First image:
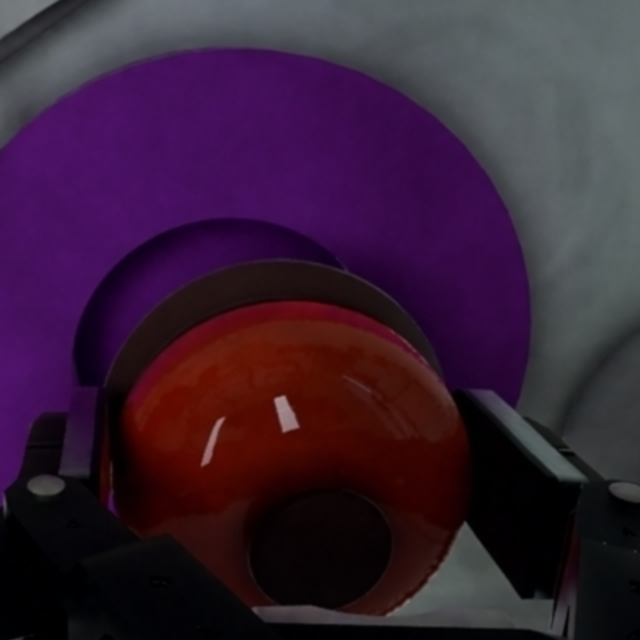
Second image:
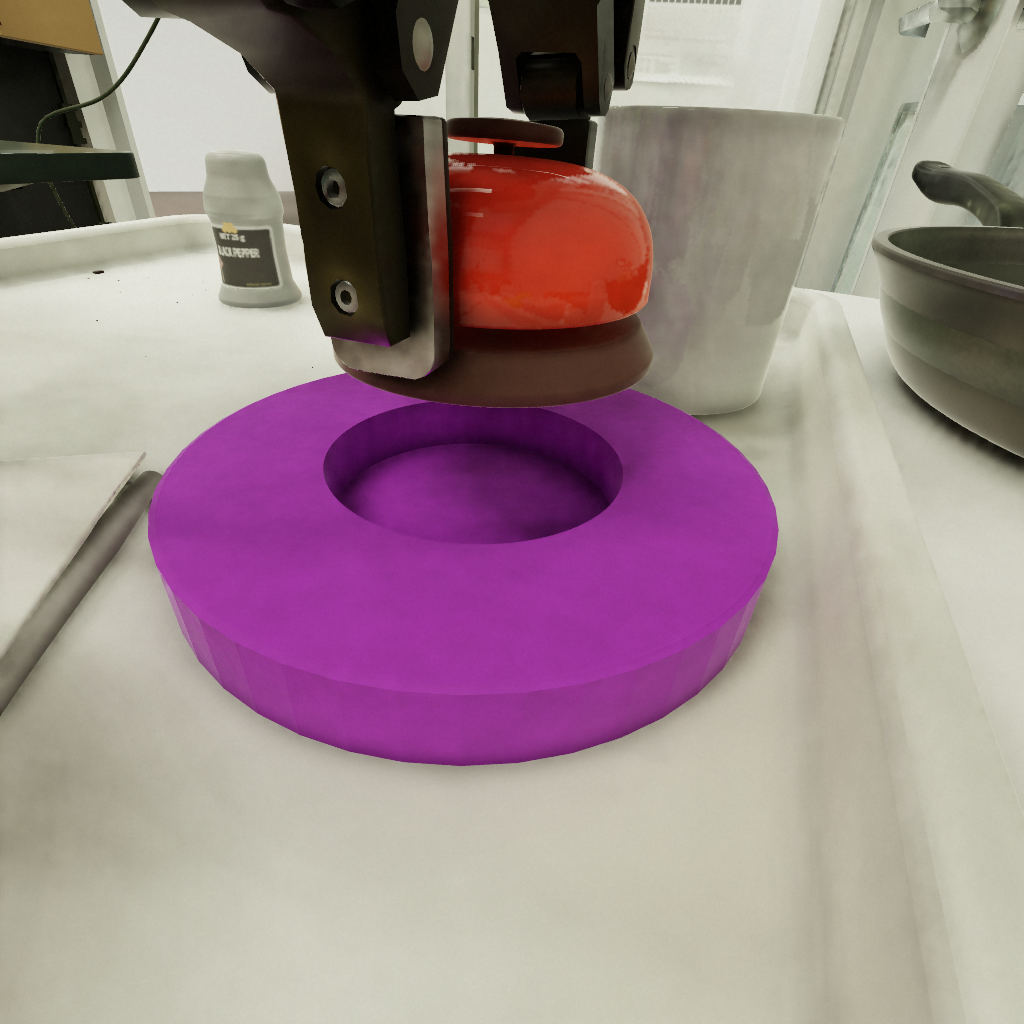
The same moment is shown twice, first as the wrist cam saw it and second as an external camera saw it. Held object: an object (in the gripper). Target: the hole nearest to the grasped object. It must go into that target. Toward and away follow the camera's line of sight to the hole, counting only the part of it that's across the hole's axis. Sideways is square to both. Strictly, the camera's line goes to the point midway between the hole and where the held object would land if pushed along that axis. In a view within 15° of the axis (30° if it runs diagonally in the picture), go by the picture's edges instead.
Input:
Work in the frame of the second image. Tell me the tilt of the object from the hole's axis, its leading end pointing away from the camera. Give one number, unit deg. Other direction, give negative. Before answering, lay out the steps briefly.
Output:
If it were straight, the object would be seen about 72° from end-on
It's seen about 73° from end-on
Its back end leans 73 - 72 = 1° away from the camera, so its leading end points towards the camera
Final answer: -1
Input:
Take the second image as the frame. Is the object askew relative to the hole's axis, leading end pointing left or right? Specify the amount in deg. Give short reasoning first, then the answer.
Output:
Leading end at [493, 352]
30 mm back along its center line: [496, 205]
If it were straight, that would be at [498, 206]
The difference has a component of 1.2 px left
At about 4.93 px/mm, that's 1.2 / 4.93 = 0.2 mm
Its back end leans asin(0.2 / 30) = 0° that way
Final answer: 0 deg
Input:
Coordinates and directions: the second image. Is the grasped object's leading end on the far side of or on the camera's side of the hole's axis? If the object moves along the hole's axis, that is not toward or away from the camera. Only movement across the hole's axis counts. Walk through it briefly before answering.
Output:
The second image: leading end at [493, 352], hole at [475, 457]
The first image: leading end at [267, 426], hole at [223, 371]
Let g be the gap along the axis, d the offset away from the second image's camera, and s the offset to the right in the second image
s ≈ 3.8 mm
In the second image it looks 24.3 mm out along the axis: 0.88 g + 0.48 d - 0.01 s = 24.3
In the first image it looks 5.2 mm across the axis (right is positive): 0.99 d + 0.12 s = 5.2
Solving: g = 25.0 mm, d = 4.8 mm
Final answer: far side
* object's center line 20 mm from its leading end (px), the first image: [287, 475]
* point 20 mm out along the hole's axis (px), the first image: [235, 409]
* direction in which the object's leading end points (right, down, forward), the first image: [-0.01, -0.35, 0.94]
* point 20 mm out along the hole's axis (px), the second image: [476, 380]
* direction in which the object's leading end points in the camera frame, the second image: [-0.04, 0.84, 0.54]
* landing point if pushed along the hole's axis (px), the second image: [490, 448]
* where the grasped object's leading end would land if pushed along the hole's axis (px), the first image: [248, 377]
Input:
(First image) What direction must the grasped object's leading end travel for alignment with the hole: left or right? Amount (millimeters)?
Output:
5.1 mm left
